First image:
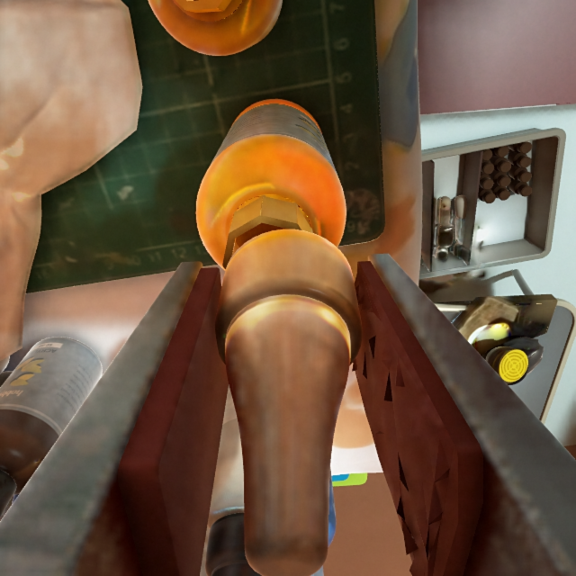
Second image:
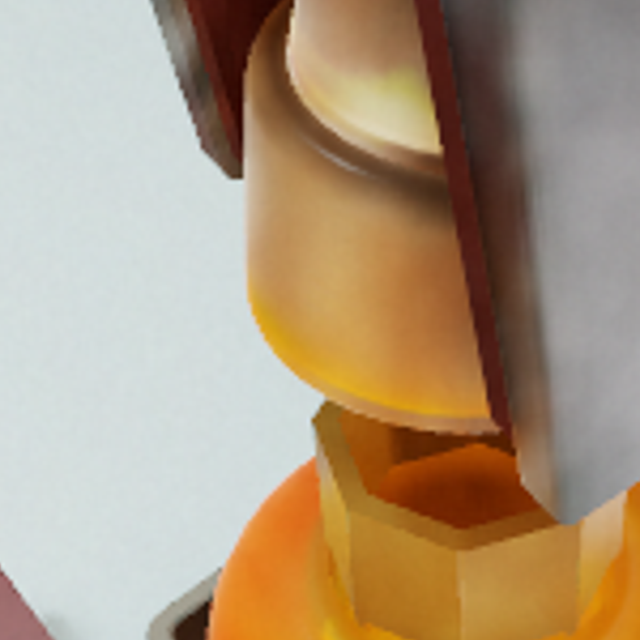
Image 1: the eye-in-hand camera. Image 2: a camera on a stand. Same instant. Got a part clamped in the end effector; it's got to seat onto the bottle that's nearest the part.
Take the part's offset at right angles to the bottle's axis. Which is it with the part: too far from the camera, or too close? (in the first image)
Too far from the camera, 1.4 mm.

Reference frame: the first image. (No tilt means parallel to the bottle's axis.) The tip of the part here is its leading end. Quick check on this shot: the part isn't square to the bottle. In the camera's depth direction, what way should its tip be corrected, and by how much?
Away from the camera, 4°

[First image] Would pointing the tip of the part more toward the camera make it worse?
Yes

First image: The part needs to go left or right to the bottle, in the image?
Left

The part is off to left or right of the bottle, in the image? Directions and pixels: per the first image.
Right

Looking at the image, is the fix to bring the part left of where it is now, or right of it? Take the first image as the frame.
The fix is to bring it left.
